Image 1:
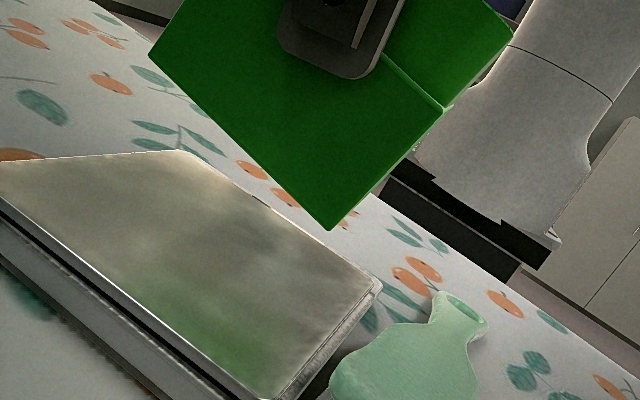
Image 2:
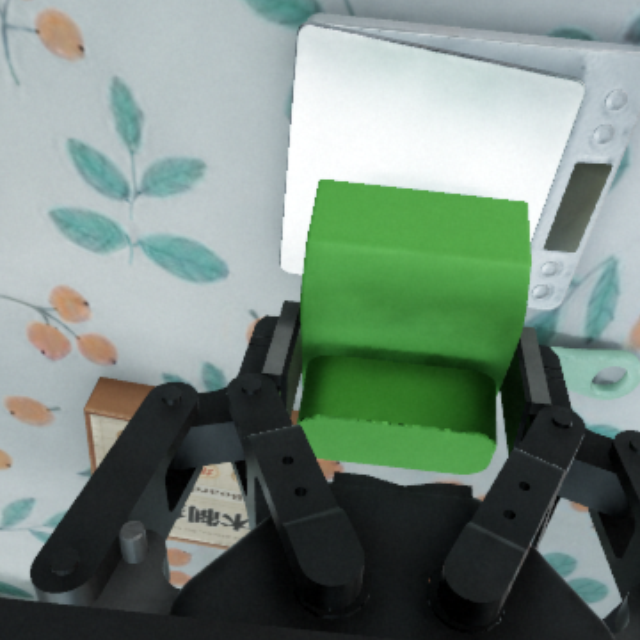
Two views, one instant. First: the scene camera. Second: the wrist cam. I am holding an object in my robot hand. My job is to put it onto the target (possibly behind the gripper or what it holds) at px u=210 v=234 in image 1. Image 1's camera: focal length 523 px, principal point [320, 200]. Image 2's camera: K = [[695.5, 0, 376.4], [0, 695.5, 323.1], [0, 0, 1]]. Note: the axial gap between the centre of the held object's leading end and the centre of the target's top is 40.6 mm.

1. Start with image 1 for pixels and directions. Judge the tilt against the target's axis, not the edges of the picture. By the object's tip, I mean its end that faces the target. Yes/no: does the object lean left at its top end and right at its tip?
no
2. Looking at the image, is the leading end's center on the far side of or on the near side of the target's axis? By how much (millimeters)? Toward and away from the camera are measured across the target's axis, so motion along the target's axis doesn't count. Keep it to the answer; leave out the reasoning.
near side, 2 mm
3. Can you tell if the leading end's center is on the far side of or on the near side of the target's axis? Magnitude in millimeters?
near side, 2 mm
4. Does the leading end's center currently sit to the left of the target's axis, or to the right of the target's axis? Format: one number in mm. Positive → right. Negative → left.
4
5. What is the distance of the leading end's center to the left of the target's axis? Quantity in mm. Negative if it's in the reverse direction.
-4
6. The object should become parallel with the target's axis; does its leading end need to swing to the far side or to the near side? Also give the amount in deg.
near side, 4.3°
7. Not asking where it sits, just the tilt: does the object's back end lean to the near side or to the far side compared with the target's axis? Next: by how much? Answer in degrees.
near side, 4.3°
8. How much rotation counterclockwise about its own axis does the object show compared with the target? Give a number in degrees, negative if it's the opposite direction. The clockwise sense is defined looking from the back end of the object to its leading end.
4.2
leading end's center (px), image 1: [279, 133]
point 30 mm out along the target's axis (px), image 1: [251, 155]
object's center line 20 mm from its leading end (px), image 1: [323, 81]
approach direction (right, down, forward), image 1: [-0.48, 0.83, 0.30]
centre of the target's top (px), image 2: [416, 186]
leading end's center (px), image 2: [412, 260]
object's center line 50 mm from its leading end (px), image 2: [402, 390]
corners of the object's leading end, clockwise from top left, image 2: [318, 177], [529, 200], [487, 327], [318, 308]
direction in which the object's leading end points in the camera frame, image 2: [0.09, -0.79, 0.60]
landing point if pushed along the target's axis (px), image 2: [414, 197]
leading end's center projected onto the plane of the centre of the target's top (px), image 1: [222, 242]
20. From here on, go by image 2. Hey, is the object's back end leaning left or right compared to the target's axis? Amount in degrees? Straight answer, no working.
left, 1.8°
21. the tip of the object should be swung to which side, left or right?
left
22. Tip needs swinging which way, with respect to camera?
Away from the camera.
